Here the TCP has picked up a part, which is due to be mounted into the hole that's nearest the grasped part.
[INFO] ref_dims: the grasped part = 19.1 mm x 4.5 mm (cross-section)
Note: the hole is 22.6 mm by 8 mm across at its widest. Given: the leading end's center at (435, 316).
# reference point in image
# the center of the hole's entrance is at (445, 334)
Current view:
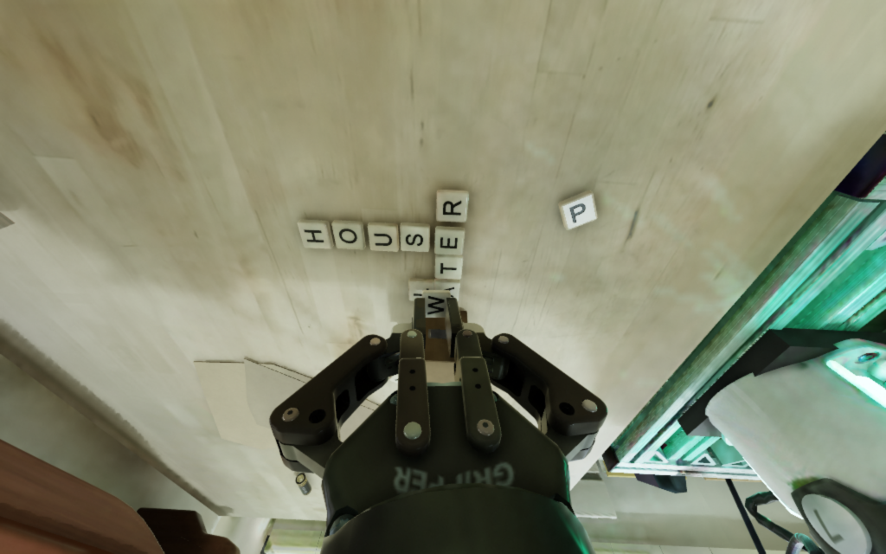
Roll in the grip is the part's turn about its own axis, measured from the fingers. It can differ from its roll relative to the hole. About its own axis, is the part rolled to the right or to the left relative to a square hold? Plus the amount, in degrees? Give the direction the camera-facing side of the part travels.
Right, 1°
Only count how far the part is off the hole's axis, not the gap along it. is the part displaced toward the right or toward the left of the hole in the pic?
toward the left
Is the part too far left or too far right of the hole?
left
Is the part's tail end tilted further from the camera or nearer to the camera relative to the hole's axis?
Further
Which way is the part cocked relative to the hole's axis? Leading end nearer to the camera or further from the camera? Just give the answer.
Nearer
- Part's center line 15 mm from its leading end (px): (436, 296)
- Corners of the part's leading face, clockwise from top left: (421, 315), (448, 314), (449, 318), (421, 318)
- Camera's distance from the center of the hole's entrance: 21.0 cm
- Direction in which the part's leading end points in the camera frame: [-0.04, 0.94, 0.34]
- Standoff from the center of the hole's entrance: 0.0170 m
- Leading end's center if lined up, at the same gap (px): (447, 317)
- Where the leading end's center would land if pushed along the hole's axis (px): (434, 333)
